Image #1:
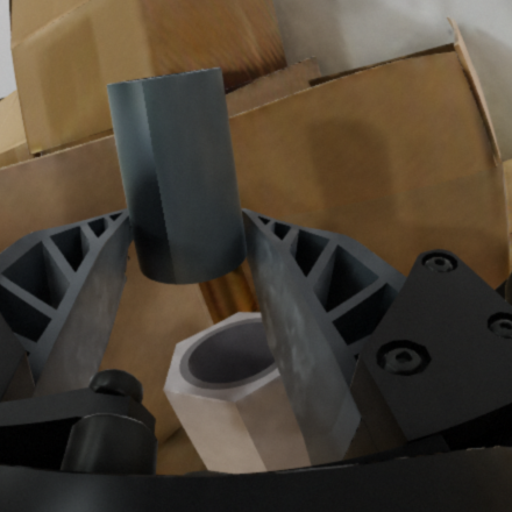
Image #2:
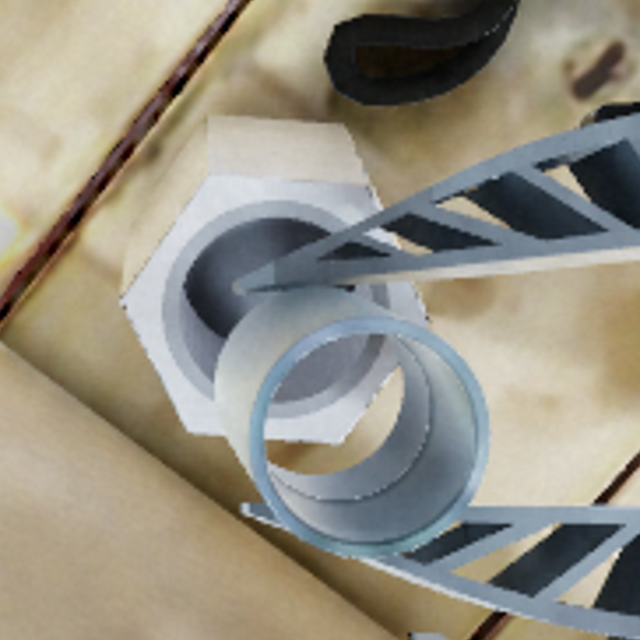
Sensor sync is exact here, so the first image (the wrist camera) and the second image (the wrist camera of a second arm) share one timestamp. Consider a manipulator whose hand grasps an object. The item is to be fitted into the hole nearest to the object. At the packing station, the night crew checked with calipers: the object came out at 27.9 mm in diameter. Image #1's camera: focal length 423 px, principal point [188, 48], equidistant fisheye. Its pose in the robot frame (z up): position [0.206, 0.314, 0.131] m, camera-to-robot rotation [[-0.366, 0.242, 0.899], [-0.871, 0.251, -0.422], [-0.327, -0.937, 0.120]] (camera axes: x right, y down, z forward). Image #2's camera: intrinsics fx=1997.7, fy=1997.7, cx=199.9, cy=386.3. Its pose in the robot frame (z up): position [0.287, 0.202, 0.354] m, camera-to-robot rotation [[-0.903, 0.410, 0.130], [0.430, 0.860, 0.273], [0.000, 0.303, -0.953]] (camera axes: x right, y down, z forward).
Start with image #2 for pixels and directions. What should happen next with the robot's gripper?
Swing the object's back end 5.9 deg left and 9.9 deg away from the camera, pivoting on its leading end. Shift the object 4 mm left and 2 mm towards the camera. Then push it straight in.
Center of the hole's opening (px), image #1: [236, 350]
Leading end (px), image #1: [193, 258]
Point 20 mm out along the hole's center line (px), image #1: [215, 297]
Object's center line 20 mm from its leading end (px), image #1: [181, 187]
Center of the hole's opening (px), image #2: [275, 311]
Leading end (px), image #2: [315, 387]
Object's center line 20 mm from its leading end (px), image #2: [335, 406]
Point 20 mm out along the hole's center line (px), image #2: [280, 348]
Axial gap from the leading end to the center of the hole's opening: 35 mm
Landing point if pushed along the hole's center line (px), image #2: [302, 318]
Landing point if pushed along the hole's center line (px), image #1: [233, 359]
